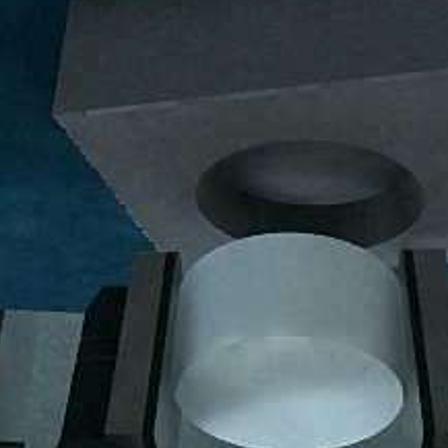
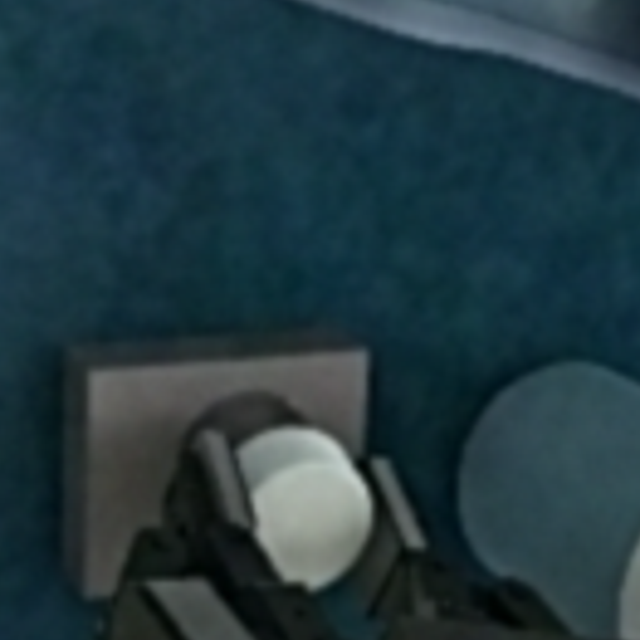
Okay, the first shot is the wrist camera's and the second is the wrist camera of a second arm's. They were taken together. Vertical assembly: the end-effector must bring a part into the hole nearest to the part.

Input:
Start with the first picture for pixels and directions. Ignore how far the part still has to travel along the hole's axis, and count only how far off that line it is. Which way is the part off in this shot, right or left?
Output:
It's off to the left.
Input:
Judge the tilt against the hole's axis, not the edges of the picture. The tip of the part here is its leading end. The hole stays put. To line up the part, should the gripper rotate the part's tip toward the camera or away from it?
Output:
Rotate the tip 12° toward the camera.
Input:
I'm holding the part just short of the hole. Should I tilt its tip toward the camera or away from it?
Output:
Toward the camera.
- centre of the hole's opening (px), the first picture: (309, 202)
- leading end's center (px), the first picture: (291, 304)
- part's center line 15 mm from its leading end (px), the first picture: (289, 384)
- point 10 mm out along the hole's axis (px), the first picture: (307, 255)
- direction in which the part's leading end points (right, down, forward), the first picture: [0.02, -0.80, 0.60]
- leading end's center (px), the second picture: (280, 494)
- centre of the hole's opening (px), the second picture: (246, 465)
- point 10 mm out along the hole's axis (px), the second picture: (259, 478)
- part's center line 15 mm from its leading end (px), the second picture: (298, 527)
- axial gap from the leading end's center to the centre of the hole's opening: 19.1 mm
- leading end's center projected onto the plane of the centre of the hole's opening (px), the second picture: (254, 469)
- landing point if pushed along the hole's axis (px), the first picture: (295, 200)
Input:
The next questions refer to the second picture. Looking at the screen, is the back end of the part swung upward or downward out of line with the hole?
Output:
downward
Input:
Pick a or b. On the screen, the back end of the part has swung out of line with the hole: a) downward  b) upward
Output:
a
